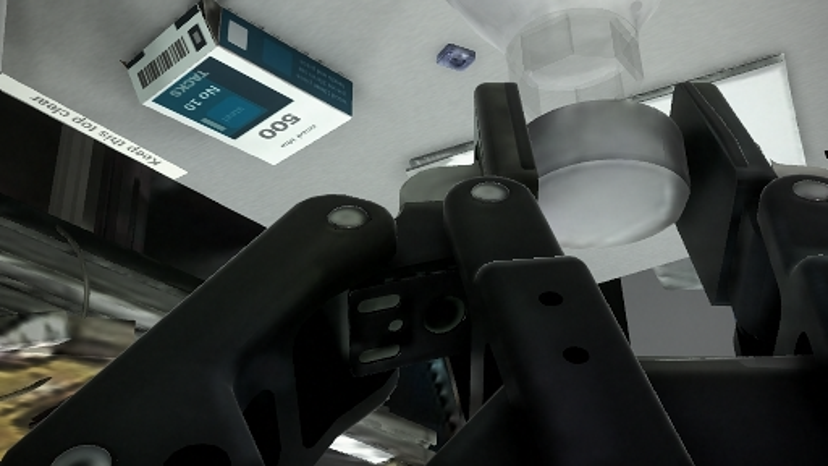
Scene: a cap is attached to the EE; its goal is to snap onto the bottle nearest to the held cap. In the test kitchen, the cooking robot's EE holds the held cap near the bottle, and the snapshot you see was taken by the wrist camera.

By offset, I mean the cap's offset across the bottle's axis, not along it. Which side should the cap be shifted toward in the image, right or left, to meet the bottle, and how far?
Left, 1.6 mm

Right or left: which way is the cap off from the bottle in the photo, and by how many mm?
Right, 1.6 mm

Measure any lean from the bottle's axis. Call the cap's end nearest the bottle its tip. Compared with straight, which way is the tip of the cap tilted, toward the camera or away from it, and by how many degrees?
Away from the camera, 2.1°

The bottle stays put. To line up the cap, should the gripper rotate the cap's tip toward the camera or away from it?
Rotate the tip 2.1° toward the camera.

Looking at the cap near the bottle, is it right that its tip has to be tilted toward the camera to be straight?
Yes

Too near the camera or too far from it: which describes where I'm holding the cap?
Too near the camera.

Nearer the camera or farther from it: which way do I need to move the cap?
Farther from it.
